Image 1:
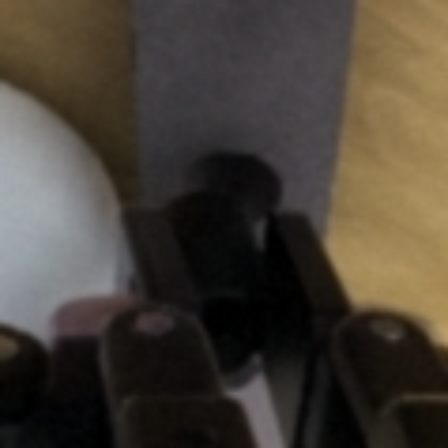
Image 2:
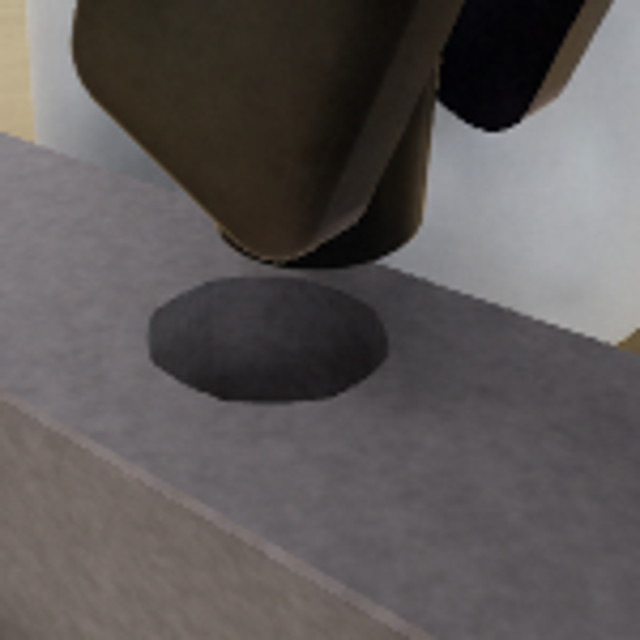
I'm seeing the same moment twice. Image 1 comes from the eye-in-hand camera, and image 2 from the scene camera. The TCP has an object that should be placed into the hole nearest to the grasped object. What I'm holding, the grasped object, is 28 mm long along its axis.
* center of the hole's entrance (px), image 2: (266, 333)
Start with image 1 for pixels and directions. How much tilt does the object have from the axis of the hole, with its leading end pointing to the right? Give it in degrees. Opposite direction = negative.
-6.9
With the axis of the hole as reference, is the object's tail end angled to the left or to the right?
right
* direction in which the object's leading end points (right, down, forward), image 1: [0.03, -0.77, 0.64]
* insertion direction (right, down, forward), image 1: [0.15, -0.77, 0.61]
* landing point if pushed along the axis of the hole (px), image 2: (313, 317)
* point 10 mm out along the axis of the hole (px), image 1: (228, 234)
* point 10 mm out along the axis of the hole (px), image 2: (268, 213)
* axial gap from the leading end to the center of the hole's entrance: 8.8 mm
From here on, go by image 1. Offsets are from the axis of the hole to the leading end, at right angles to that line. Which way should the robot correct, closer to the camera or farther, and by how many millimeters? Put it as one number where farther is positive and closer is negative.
+1.4 mm
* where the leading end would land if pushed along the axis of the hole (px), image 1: (205, 184)
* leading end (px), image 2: (317, 214)
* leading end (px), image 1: (203, 222)
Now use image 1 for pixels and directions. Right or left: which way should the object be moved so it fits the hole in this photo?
right
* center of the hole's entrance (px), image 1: (229, 191)
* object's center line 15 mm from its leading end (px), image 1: (212, 292)
